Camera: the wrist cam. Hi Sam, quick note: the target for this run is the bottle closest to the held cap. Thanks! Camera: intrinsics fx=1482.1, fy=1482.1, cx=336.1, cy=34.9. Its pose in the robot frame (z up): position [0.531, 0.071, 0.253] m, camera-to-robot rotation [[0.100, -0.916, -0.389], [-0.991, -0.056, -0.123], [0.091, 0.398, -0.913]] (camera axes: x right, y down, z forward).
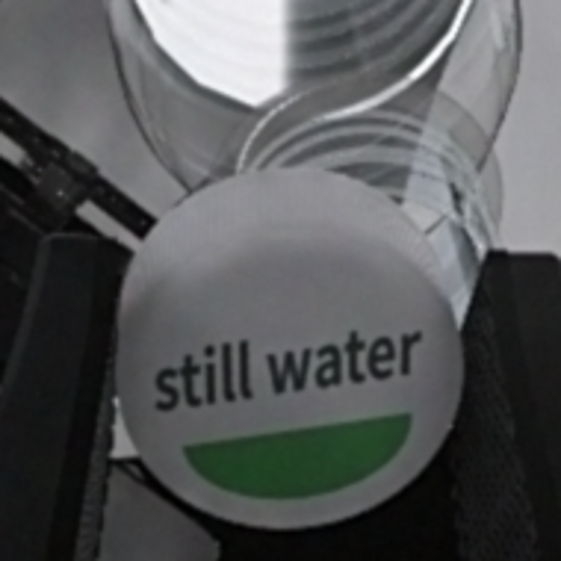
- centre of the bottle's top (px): [372, 299]
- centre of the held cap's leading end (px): [285, 317]
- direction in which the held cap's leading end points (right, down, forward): [-0.08, -0.32, 0.94]
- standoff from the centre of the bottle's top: 2 mm
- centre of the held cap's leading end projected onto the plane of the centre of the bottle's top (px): [284, 305]
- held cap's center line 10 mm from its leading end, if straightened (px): [292, 381]
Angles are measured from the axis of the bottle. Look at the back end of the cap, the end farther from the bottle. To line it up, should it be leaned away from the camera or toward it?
Away
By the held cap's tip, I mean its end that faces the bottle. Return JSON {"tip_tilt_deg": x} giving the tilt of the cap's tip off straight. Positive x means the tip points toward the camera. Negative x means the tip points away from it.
{"tip_tilt_deg": -4.6}
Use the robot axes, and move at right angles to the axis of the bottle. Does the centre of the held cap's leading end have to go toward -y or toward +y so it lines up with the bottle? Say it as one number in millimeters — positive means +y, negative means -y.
-9
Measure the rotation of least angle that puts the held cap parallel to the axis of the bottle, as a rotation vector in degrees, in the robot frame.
[1, -4, 0]
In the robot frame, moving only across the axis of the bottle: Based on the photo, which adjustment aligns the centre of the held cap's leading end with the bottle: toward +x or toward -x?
+x
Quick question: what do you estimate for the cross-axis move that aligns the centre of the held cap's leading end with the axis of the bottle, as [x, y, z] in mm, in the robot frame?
[1.0, -8.6, 0.0]
